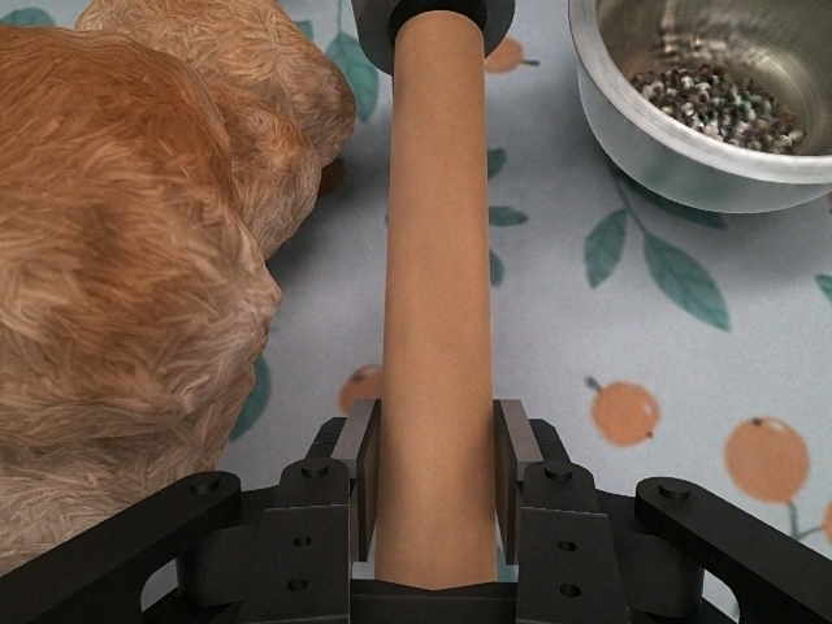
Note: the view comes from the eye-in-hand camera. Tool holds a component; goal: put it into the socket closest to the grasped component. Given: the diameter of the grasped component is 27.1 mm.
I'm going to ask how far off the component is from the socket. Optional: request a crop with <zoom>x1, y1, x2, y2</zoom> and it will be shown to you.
<zoom>290, 0, 650, 360</zoom>
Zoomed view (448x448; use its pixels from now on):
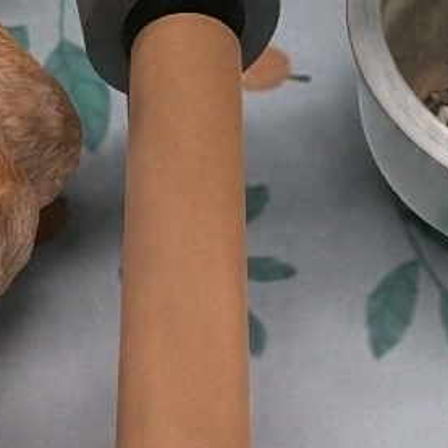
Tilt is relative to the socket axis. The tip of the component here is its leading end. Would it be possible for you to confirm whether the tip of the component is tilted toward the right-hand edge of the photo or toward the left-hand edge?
It is tilted toward the right-hand edge.
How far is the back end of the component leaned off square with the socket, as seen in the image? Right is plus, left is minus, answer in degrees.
-11.5°
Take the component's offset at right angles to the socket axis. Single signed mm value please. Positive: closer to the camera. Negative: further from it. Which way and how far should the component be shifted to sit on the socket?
3
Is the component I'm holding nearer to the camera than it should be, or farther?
It's farther than it should be.
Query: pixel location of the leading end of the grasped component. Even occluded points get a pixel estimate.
(186, 54)
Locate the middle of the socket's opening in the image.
(183, 31)
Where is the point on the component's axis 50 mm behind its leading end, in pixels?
(184, 228)
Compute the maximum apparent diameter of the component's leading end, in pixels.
110 px
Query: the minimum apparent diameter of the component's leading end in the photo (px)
83 px
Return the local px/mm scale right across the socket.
4.1
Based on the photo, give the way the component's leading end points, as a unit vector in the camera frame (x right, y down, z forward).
[0.02, -0.93, 0.36]
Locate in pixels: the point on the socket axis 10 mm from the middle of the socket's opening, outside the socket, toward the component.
(191, 62)
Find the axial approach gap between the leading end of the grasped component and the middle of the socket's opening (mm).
5 mm
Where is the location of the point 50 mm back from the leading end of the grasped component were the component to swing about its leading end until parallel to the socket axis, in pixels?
(229, 224)
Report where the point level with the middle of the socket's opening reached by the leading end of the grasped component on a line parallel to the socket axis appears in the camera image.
(182, 39)
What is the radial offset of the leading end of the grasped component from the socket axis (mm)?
3 mm
